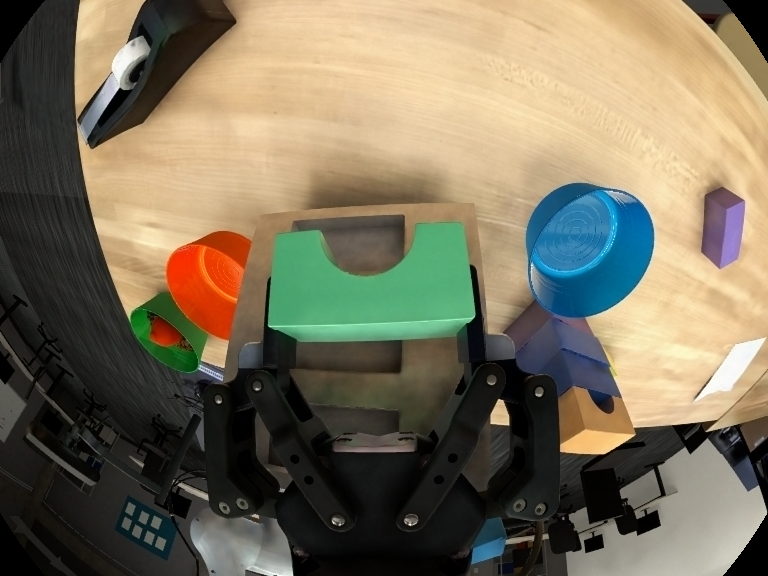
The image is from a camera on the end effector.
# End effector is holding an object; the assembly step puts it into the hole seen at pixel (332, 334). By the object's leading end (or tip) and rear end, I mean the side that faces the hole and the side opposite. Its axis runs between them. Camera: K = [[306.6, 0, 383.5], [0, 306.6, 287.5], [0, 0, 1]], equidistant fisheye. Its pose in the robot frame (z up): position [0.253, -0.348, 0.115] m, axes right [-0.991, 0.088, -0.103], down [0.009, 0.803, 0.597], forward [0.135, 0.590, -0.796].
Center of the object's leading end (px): (376,300)
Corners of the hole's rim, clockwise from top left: (276,299), (403,300), (401,374), (265,366)
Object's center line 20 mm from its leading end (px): (371,287)
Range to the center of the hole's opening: 16.9 cm
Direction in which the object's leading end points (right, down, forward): [0.08, 0.31, 0.95]
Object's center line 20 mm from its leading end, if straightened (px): (369,283)
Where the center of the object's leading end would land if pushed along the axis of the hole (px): (382,315)
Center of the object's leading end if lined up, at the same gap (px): (319,322)

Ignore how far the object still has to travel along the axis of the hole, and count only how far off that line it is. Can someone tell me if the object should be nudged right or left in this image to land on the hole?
It should be nudged left.

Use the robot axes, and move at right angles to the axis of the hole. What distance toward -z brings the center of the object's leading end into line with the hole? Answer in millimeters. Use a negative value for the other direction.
-9.7

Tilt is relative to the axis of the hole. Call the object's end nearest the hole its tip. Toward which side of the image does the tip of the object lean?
Left

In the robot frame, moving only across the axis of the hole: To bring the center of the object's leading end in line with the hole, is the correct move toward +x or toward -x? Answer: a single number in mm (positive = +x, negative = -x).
27.2

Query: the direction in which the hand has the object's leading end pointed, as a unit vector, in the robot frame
[0.06, 0.82, -0.57]

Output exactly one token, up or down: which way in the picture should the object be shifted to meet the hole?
down

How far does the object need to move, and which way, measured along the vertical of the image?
9.8 mm toward the bottom

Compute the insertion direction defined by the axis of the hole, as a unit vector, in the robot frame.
[0.00, 0.87, -0.49]

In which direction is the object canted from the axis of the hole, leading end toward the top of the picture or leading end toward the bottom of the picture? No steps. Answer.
Up

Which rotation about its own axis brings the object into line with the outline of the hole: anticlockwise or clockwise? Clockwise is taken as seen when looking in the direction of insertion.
Clockwise

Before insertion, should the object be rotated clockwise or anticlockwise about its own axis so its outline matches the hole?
Clockwise
